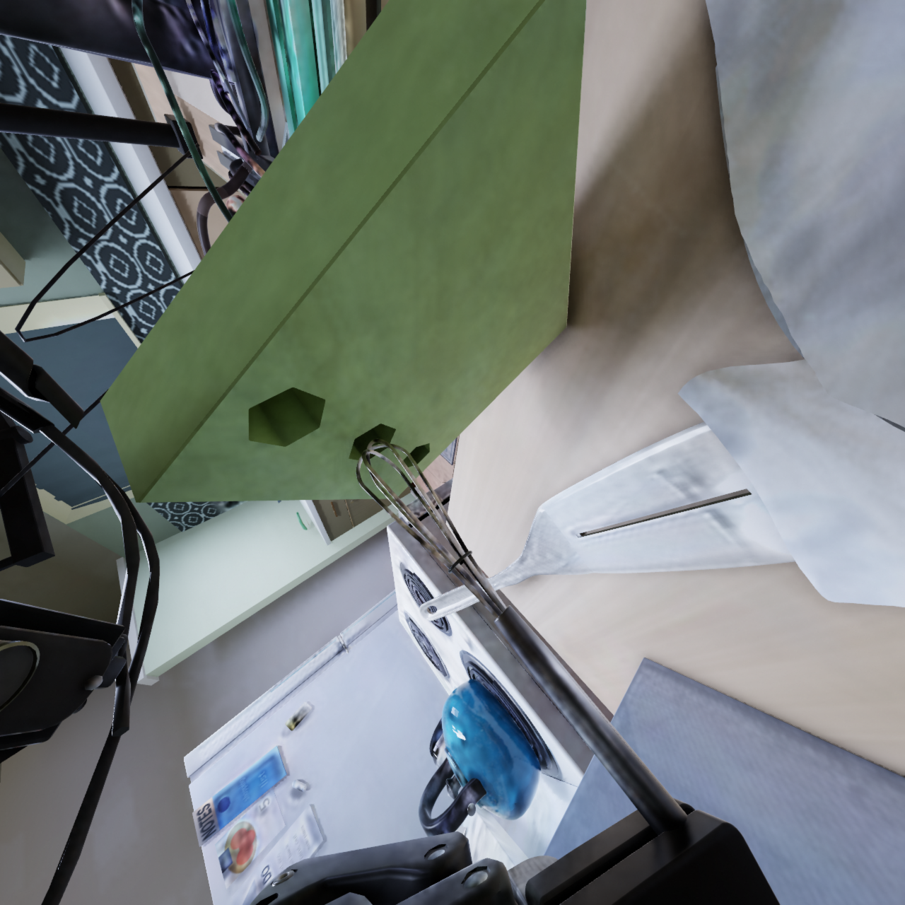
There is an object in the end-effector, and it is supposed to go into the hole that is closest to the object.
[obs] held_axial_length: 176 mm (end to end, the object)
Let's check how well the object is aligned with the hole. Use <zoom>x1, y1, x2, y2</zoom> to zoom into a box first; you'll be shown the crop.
<zoom>320, 360, 550, 590</zoom>
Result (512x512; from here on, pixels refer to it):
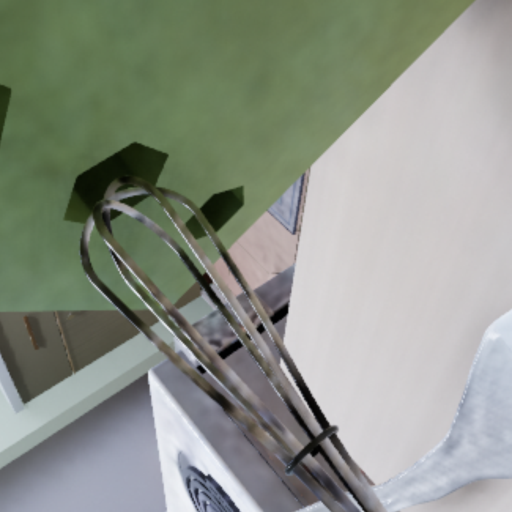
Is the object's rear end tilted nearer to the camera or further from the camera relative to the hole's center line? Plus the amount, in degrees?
nearer, 3°
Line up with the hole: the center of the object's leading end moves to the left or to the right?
right
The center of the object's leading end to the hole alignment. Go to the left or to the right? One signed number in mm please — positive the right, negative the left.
+2.2
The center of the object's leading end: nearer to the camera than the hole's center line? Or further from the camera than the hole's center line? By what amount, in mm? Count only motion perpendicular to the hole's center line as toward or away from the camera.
nearer, 5.7 mm
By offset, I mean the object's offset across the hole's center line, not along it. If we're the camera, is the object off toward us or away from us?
toward us
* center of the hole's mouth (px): [117, 186]
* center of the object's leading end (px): [105, 194]
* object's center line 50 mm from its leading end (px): [322, 463]
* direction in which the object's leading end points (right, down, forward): [-0.64, -0.67, 0.38]
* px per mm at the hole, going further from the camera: 3.2
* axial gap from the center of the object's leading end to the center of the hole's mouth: 3.3 mm
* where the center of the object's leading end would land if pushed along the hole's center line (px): [94, 179]
